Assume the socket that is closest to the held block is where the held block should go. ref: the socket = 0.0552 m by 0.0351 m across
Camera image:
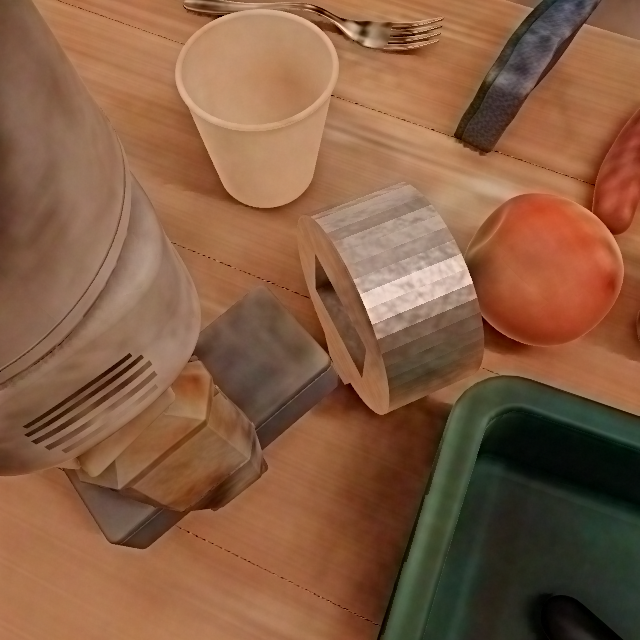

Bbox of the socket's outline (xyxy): [314, 252, 366, 378]
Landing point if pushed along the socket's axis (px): [338, 317]
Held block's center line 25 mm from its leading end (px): [262, 365]
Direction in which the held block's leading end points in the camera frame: [0.76, -0.63, 0.12]
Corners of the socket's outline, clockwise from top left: [314, 252], [366, 348], [362, 378], [315, 289]
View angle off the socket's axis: 77.7 deg
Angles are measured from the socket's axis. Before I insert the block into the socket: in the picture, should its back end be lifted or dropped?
Lifted
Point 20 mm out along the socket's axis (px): [300, 332]
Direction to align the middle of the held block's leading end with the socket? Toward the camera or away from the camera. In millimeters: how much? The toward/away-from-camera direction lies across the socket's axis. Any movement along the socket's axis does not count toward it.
Can't tell exactly from this view: probably between 6.0 mm toward and 4.0 mm away. A closer look or another angle would help.
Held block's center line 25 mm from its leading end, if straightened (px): [254, 351]
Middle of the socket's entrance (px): [338, 316]
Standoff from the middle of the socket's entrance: 18.7 mm
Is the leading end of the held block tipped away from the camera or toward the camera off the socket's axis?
Toward
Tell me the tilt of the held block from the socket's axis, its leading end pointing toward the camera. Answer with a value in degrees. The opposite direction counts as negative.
+3.6
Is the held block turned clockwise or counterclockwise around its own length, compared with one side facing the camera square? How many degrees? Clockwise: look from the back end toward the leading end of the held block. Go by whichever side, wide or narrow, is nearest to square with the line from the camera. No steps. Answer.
23.4 deg counterclockwise
